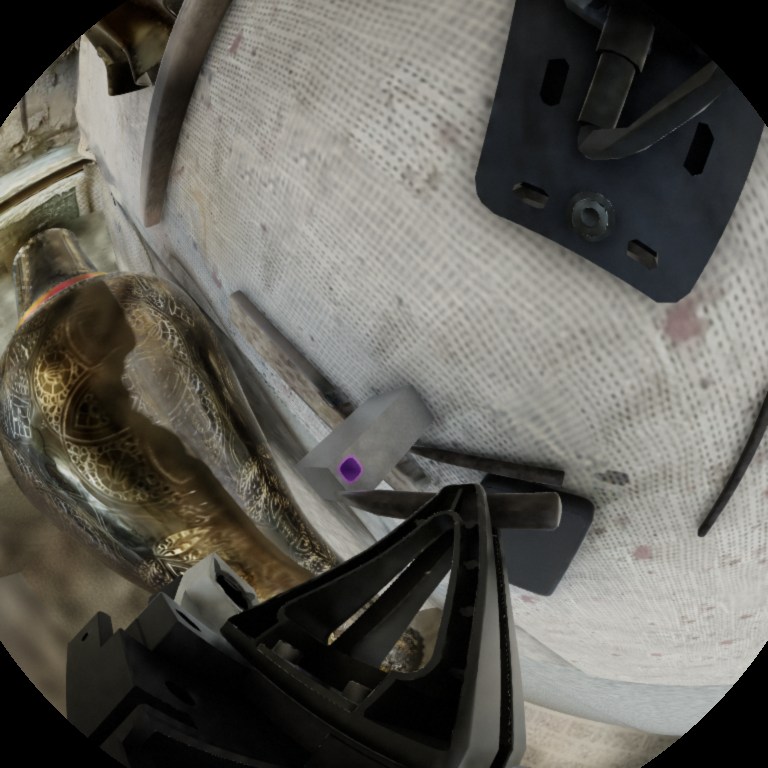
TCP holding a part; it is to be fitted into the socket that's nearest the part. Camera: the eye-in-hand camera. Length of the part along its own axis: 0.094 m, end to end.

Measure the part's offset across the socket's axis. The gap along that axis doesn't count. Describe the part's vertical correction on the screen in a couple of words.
Move it up
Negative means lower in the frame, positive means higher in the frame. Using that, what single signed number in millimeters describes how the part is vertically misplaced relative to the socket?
-13.4 mm
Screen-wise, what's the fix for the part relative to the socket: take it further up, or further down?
Take it further up on the screen.
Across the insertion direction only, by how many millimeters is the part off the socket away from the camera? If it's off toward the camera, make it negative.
-6.3 mm
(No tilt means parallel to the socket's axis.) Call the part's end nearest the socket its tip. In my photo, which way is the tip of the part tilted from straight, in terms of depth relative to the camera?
Toward the camera
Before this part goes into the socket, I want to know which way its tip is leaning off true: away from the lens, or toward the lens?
Toward the lens
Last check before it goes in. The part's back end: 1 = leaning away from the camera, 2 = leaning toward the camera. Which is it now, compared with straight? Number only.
1
